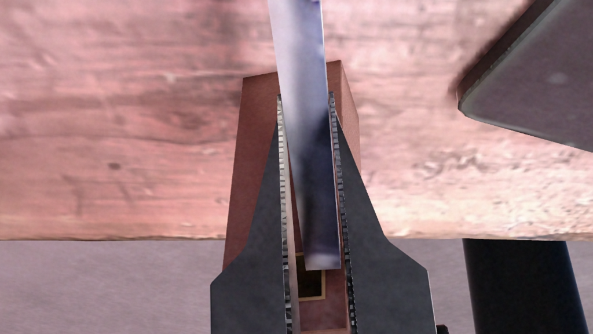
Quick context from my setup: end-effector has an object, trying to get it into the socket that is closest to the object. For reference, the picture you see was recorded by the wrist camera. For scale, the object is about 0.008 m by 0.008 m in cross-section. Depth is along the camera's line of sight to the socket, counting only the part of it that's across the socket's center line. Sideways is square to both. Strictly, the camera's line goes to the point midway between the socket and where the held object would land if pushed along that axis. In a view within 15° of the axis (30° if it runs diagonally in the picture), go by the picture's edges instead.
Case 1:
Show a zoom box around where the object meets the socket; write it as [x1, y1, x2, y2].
[220, 130, 410, 320]
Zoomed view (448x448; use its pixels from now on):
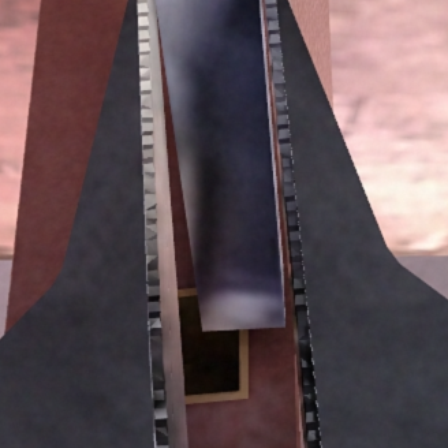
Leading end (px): (243, 297)
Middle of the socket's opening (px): (186, 344)
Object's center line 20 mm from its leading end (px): (227, 152)
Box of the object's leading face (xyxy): [202, 264, 285, 331]
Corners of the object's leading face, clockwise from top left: (203, 268), (282, 264), (285, 327), (202, 331)
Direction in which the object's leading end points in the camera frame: [0.10, 0.74, 0.67]
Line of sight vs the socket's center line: 30°
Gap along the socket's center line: 8 mm
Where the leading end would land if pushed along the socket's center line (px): (261, 331)
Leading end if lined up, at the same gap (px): (165, 311)
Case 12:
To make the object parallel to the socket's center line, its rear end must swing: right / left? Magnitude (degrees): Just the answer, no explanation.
14° left
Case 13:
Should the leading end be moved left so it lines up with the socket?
Yes
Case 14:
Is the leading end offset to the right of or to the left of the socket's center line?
Right
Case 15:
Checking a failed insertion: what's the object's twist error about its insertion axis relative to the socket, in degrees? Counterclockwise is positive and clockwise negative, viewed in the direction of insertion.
3°
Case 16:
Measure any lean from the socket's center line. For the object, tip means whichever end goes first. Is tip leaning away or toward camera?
toward
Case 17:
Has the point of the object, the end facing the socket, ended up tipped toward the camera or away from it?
Toward the camera
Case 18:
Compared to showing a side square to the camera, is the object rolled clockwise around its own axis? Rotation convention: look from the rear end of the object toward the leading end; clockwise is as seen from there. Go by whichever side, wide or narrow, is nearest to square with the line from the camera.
Yes
